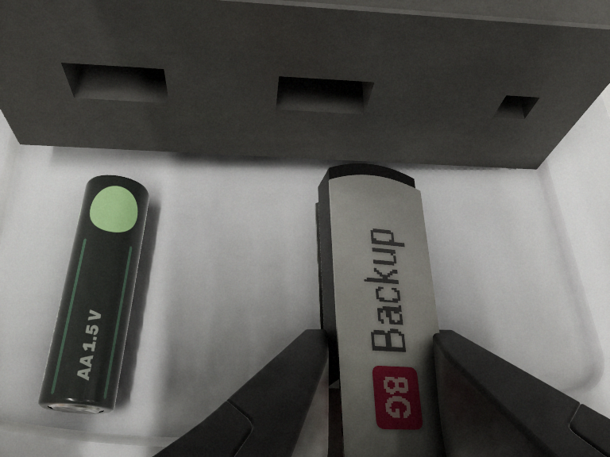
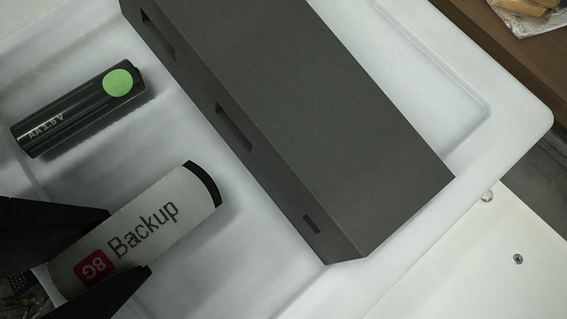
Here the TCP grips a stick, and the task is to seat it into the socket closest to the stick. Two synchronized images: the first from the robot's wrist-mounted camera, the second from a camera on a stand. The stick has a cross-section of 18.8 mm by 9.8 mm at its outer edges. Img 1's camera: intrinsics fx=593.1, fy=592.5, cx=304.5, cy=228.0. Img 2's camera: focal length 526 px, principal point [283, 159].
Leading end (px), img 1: [364, 174]
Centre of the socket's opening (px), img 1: [323, 96]
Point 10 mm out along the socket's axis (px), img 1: [325, 135]
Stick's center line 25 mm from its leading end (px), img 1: [375, 289]
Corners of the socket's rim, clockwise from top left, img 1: [278, 76], [374, 82], [364, 114], [275, 109]
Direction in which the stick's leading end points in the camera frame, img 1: [-0.03, -0.89, 0.46]
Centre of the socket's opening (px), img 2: [233, 128]
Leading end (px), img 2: [209, 178]
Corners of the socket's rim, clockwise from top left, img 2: [216, 101], [252, 146], [249, 153], [215, 111]
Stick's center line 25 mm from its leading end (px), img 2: [148, 225]
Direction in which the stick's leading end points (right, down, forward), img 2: [0.75, -0.60, 0.29]
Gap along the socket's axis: 16.5 mm
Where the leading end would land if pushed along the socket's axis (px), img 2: [247, 149]
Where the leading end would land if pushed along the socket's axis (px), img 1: [360, 109]
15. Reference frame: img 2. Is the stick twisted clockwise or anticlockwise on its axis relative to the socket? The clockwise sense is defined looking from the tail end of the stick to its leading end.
Clockwise
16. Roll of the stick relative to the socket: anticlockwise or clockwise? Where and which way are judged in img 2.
Clockwise
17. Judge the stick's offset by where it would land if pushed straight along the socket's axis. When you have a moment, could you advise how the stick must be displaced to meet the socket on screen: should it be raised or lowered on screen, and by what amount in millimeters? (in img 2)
Raised, 8.9 mm
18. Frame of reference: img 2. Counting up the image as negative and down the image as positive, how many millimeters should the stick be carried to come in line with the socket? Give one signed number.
-8.9 mm
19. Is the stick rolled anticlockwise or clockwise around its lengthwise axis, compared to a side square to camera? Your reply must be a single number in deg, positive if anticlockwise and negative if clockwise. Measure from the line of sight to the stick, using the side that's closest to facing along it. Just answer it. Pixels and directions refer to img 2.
-1
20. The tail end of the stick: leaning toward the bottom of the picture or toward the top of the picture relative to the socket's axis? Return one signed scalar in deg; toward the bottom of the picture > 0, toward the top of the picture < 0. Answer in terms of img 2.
1
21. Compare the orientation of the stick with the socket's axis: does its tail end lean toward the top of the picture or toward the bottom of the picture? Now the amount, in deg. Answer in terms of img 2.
1 degree down
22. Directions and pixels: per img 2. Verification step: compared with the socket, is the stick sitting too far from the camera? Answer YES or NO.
YES
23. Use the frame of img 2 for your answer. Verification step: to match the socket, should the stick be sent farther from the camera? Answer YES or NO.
NO
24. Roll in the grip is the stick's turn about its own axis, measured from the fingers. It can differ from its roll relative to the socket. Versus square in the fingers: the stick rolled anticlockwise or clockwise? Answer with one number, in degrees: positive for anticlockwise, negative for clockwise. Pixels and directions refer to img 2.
-17
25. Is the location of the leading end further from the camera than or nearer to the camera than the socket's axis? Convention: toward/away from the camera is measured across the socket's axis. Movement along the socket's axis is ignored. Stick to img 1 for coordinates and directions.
Further
